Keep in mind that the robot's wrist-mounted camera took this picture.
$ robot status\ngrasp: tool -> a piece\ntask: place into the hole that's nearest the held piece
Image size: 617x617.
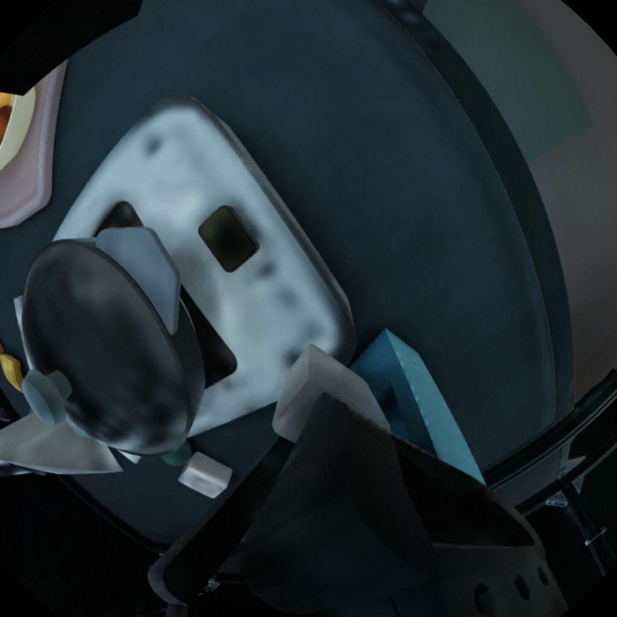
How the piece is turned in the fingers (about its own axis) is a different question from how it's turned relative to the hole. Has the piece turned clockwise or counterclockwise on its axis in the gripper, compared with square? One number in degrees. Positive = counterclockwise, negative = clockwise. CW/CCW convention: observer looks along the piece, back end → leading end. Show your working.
Across its leading end, its midline runs from (344, 437) to (378, 402)
Square in the fingers, that would run from (344, 435) to (379, 404)
So it's rolled about 9° counterclockwise
=> 9
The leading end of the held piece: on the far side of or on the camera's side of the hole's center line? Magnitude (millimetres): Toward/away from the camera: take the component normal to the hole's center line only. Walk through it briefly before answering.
Leading end at (361, 420), hole at (379, 426)
Gap along the axis ≈ 8.5 mm
Pushed straight in, it lands at (375, 428)
Its miss has a component of 2.4 px away from the camera
Scale that way ≈ 1.25 px/mm
Offset = 2.4 / 1.25 = 1.9 mm
=> Far side, 1.9 mm
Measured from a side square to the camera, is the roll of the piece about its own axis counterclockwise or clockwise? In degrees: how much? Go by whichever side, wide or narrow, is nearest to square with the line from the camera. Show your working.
Across its leading end, its midline runs from (344, 437) to (378, 402)
Square to the camera, that would run from (347, 442) to (374, 398)
So it's rolled about 23° clockwise
=> Clockwise, 23°
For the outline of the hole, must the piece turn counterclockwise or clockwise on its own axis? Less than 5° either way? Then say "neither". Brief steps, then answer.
Across its leading end, its midline runs from (344, 437) to (378, 402)
Matched to the hole, that would run from (344, 434) to (379, 405)
So it's rolled about 10° counterclockwise
=> Clockwise
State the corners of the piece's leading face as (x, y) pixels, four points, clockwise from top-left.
(366, 381), (393, 430), (353, 468), (337, 413)
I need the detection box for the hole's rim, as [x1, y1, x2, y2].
[357, 379, 411, 481]
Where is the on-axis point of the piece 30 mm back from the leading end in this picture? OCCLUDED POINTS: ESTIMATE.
(304, 386)
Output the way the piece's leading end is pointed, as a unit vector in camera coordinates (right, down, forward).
[0.80, 0.58, 0.18]
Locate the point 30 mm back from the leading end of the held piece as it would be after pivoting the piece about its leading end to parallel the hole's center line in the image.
(303, 386)
